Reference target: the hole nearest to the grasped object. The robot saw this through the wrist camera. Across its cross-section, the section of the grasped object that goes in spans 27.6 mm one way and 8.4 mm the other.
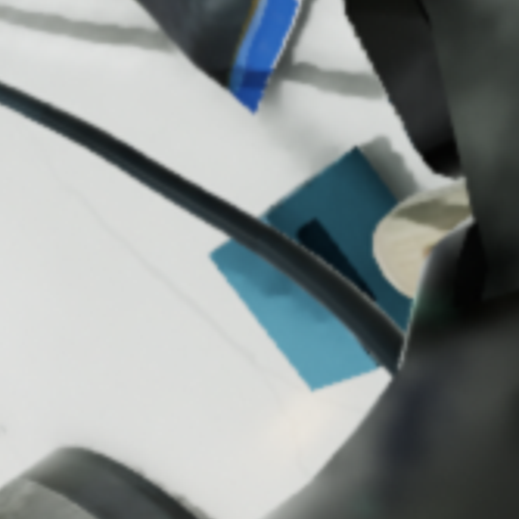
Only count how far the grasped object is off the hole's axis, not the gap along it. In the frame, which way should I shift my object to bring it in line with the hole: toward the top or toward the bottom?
top

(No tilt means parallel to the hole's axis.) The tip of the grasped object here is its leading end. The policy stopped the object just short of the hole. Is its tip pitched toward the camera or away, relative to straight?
Its tip is pitched toward the camera.

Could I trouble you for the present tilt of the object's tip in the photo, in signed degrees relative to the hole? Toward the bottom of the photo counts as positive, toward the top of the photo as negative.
-10°

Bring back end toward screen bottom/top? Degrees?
Toward screen top, 10°

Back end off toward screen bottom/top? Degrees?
Toward screen bottom, 10°

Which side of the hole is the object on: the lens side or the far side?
the lens side

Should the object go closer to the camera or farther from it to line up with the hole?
Farther
